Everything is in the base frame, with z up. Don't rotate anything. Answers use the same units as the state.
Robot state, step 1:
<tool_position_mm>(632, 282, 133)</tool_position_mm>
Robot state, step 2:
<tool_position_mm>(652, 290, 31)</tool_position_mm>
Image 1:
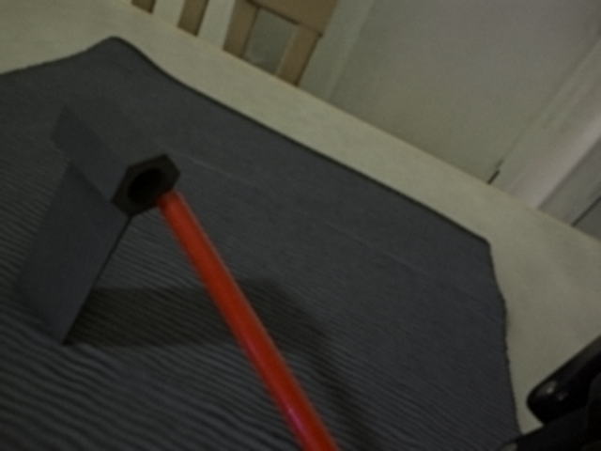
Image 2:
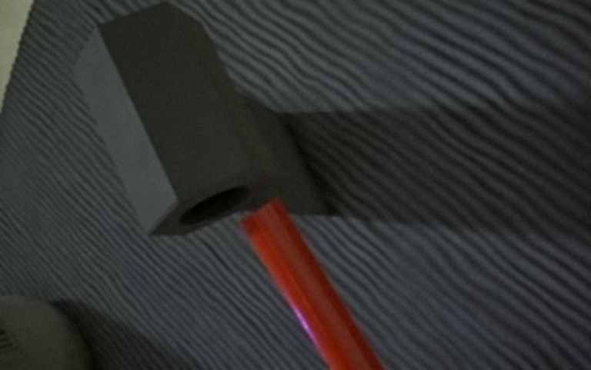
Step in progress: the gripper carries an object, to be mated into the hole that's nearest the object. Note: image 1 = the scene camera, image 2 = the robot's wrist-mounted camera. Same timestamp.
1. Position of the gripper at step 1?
(632, 282, 133)
